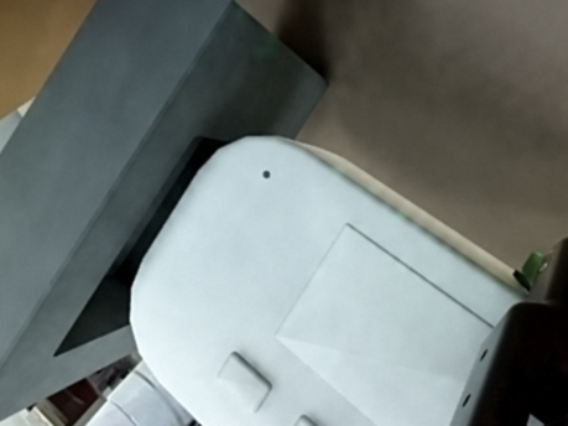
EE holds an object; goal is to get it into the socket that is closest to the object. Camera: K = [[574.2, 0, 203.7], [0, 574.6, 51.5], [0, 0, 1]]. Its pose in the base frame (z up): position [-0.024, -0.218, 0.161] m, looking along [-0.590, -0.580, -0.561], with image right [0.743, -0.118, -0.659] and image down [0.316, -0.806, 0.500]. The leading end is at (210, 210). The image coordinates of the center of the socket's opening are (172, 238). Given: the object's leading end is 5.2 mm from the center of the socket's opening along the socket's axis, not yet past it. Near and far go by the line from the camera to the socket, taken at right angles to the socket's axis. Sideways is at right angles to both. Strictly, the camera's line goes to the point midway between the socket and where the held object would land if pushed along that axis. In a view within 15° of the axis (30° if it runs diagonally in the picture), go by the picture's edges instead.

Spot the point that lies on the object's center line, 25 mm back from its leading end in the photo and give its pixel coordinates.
(275, 261)
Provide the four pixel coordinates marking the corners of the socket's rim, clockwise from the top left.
(195, 135), (263, 149), (156, 313), (50, 358)
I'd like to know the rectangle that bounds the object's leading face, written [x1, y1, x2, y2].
[125, 146, 273, 282]
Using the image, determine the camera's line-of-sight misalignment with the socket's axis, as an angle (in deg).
73°
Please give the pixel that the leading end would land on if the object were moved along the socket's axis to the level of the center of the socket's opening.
(197, 199)
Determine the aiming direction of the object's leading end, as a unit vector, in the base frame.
[-0.97, 0.23, 0.01]
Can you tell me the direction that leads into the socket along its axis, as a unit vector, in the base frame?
[-0.97, 0.24, 0.00]
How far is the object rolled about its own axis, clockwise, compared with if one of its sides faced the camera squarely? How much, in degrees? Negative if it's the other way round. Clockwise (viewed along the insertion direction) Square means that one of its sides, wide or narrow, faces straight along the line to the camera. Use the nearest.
-15
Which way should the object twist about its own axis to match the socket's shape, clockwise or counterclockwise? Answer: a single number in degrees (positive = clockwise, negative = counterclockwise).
0
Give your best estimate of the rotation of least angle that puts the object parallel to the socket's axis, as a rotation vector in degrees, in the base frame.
[0, -1, 0]
